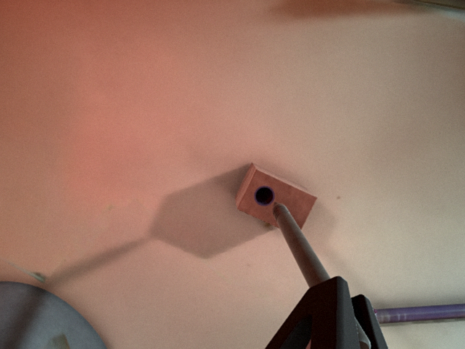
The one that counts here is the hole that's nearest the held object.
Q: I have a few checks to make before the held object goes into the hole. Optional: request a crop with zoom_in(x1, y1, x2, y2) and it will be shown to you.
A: zoom_in(220, 140, 320, 240)
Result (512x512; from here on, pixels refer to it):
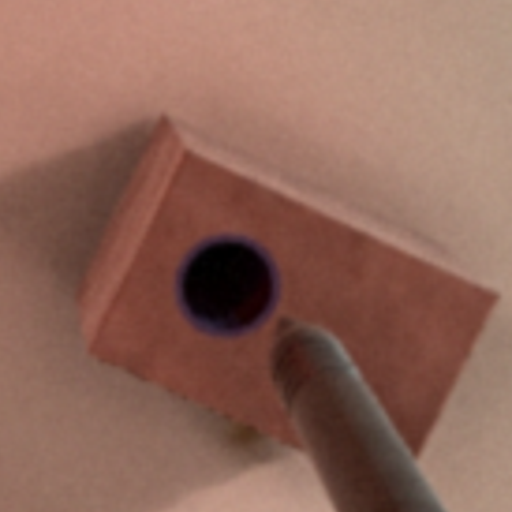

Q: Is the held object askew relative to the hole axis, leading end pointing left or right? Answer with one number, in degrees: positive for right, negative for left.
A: -1

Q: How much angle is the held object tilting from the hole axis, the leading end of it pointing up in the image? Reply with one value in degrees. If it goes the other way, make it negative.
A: 4

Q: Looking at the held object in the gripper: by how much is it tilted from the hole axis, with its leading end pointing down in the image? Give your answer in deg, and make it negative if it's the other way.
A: -4

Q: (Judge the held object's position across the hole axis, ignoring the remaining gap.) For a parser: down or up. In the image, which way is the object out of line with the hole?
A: down

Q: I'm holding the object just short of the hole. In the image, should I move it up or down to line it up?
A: up

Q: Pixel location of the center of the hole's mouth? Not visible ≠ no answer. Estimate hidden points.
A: [227, 286]

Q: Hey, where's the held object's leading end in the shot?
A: [281, 318]

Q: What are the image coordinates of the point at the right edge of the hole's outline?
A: [273, 285]

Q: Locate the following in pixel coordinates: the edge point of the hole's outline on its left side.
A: [182, 286]

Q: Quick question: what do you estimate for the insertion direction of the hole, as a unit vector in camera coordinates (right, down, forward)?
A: [-0.04, -0.15, 0.99]

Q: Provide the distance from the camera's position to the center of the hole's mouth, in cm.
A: 25.6 cm

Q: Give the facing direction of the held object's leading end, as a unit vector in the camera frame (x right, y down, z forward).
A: [-0.06, -0.22, 0.97]

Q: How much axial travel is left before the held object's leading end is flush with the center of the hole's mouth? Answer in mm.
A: Unclear from nearly end-on: roughly 0 to 22 mm. A look from the side would settle it.

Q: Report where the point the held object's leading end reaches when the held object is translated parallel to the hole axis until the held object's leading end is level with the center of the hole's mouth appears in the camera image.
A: [272, 304]
